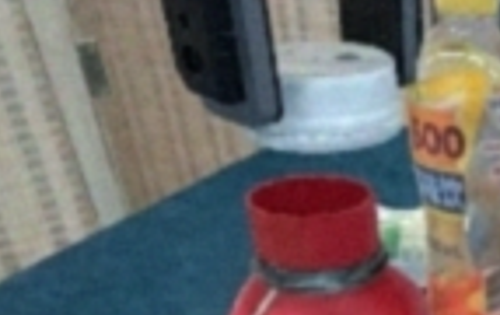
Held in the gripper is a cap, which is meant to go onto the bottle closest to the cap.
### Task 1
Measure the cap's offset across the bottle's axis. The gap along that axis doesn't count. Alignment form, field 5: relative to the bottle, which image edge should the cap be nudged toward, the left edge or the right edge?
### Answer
Left edge
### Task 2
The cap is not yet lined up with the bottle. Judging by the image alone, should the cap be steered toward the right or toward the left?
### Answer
Toward the left
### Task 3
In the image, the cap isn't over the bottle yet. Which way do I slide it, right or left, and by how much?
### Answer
Left, 6 mm
